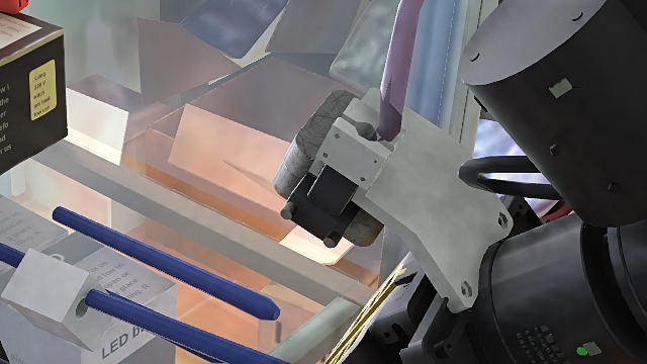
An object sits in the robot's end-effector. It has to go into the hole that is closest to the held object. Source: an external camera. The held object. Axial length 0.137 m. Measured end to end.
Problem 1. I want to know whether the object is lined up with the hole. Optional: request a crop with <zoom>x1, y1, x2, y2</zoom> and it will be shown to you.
<zoom>50, 240, 160, 350</zoom>
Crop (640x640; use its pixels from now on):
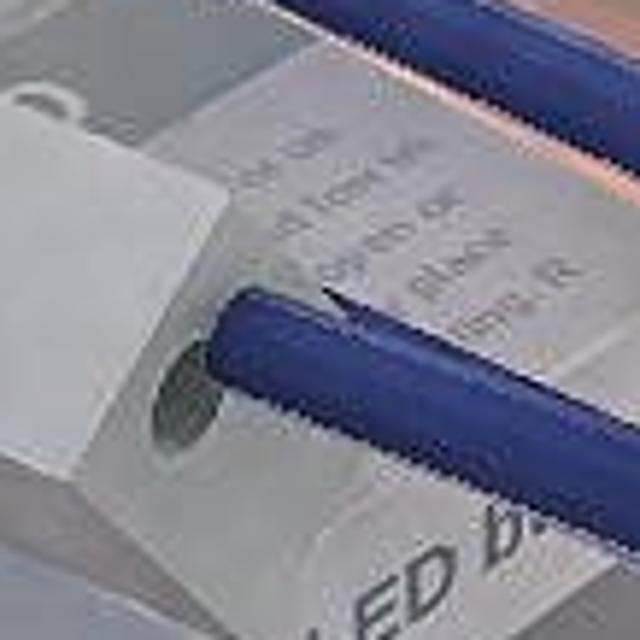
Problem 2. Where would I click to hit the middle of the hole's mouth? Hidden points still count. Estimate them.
[189, 397]
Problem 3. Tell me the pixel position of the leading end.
[235, 336]
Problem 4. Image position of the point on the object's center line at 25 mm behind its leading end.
[532, 453]
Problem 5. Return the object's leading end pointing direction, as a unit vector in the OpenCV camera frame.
[-0.90, -0.31, 0.30]
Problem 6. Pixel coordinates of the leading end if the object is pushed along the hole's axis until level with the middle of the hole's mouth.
[211, 325]
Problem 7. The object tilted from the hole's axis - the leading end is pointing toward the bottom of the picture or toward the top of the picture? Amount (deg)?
Down, 1°
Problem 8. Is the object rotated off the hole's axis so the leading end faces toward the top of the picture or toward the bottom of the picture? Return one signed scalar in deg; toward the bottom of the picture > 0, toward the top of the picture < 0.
1
